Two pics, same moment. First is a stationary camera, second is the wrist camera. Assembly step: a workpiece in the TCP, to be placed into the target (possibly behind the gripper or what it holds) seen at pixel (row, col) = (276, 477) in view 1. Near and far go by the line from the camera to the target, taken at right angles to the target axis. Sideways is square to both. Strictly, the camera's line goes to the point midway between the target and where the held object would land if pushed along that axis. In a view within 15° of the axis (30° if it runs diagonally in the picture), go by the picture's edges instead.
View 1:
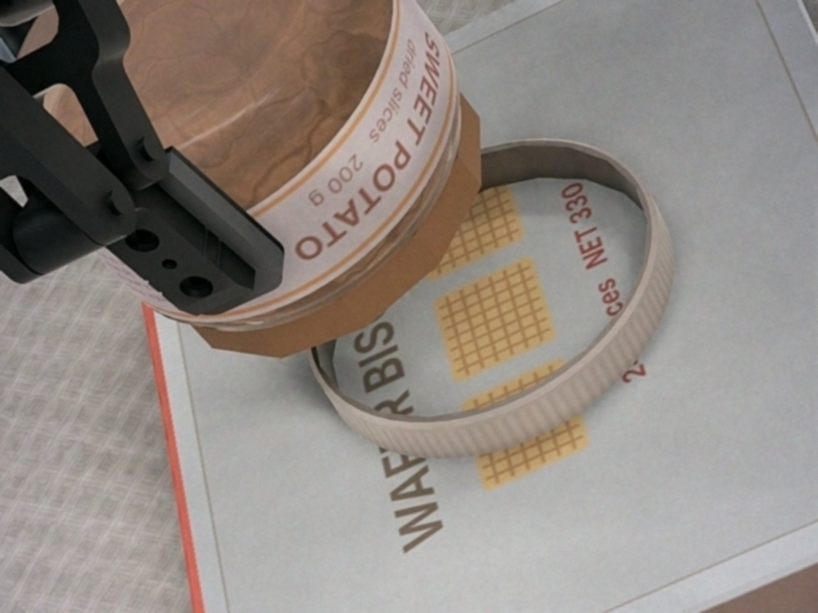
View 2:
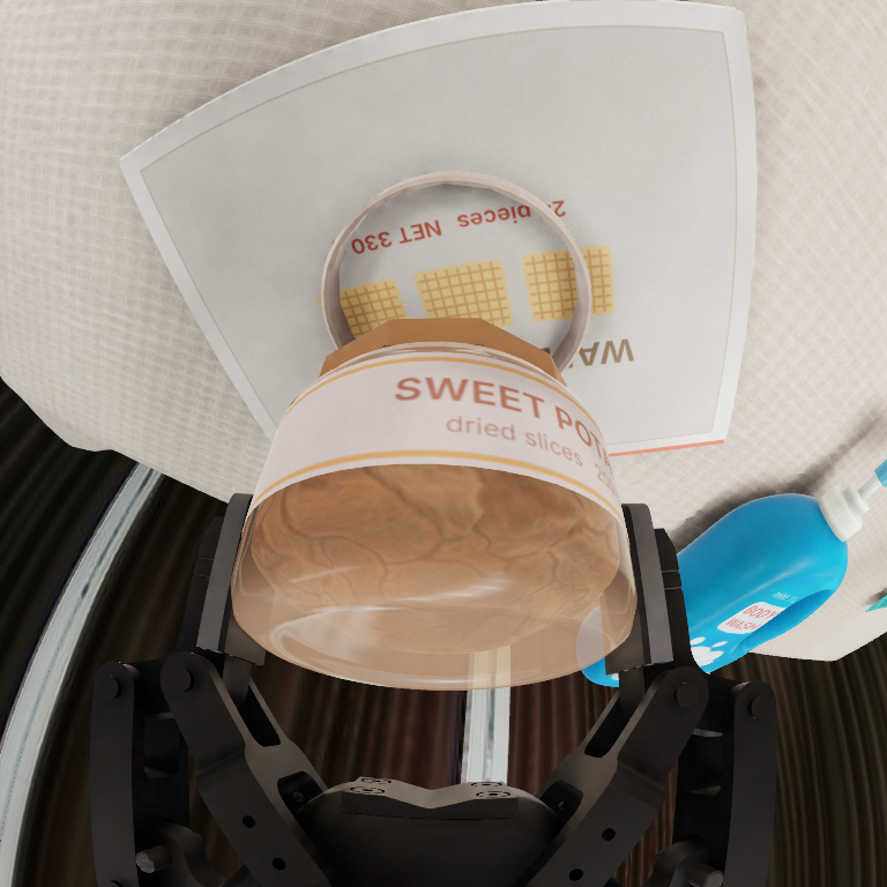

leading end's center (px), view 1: [326, 210]
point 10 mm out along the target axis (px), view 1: [459, 245]
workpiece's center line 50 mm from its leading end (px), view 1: [200, 61]
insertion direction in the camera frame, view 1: [0.40, 0.65, 0.65]
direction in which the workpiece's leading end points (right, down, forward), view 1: [0.49, 0.58, 0.66]
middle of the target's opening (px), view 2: [453, 312]
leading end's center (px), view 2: [440, 431]
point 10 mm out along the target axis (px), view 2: [451, 327]
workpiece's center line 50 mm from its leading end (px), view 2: [433, 603]
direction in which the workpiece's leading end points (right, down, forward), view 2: [0.03, -0.75, 0.66]
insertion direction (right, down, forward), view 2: [0.09, -0.68, 0.73]
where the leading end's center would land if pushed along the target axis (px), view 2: [449, 374]
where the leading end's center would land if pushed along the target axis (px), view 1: [380, 298]
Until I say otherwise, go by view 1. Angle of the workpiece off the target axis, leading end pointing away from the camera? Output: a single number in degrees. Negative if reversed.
1.2
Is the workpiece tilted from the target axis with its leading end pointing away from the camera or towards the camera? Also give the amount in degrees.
away, 1.2°
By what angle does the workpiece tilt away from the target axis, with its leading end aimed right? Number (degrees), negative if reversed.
6.6
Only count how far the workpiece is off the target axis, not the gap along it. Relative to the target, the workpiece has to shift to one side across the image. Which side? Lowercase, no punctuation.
right
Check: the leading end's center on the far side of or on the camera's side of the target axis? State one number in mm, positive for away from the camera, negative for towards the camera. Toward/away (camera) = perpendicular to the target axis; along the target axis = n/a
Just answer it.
10.3
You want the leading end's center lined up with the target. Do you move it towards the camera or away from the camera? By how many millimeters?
towards, 10.3 mm
